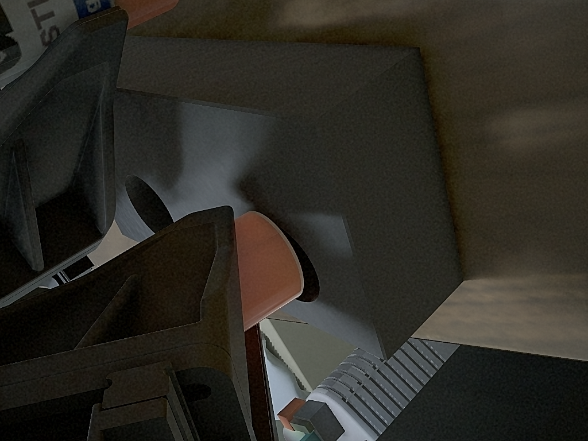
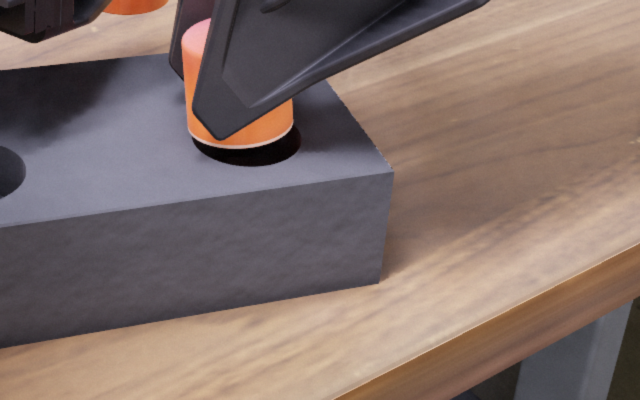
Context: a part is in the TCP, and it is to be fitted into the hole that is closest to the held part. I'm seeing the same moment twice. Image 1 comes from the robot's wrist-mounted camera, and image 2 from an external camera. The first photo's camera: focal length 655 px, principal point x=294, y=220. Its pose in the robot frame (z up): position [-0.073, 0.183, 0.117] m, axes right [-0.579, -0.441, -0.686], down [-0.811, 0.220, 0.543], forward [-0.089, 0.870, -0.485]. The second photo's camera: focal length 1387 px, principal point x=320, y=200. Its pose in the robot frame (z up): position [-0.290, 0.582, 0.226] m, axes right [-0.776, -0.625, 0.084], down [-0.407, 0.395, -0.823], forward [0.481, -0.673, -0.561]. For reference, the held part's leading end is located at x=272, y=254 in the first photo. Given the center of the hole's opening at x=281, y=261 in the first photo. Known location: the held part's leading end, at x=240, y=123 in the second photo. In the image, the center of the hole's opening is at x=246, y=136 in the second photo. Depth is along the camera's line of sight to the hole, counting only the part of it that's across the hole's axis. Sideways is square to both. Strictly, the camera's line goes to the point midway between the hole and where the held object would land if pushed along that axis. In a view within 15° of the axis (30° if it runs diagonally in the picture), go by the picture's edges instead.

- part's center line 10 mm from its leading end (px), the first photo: x=243, y=272
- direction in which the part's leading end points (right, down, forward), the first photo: [0.76, -0.45, 0.47]
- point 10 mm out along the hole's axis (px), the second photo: x=248, y=103
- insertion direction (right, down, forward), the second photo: [-0.08, 0.82, 0.56]
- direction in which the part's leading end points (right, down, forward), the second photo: [0.03, 0.85, 0.52]
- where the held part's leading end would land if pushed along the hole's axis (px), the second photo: x=240, y=129
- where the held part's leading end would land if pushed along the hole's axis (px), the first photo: x=276, y=251

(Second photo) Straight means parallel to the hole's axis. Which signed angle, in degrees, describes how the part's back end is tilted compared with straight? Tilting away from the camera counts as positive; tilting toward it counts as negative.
+3°

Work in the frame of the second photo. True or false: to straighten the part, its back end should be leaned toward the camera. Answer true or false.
true

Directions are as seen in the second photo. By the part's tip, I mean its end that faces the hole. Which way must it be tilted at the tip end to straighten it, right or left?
left

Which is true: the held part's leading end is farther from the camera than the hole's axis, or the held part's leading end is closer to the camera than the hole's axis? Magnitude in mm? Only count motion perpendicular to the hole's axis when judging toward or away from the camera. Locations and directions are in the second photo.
3 mm farther

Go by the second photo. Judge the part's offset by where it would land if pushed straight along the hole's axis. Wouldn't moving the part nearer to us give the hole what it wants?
Yes
